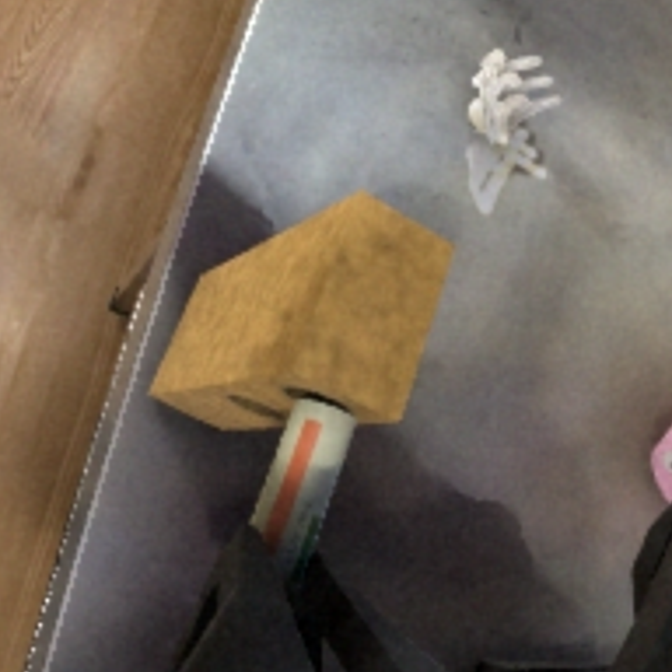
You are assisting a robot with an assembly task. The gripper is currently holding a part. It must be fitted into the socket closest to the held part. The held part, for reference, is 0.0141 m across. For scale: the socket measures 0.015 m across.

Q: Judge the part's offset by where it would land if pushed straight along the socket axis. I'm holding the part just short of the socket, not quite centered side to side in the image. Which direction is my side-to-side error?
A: Rightward.
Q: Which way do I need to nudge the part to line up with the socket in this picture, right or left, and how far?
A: Left, 2.7 mm
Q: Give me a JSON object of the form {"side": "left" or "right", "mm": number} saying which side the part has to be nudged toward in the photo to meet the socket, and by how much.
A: {"side": "left", "mm": 2.7}
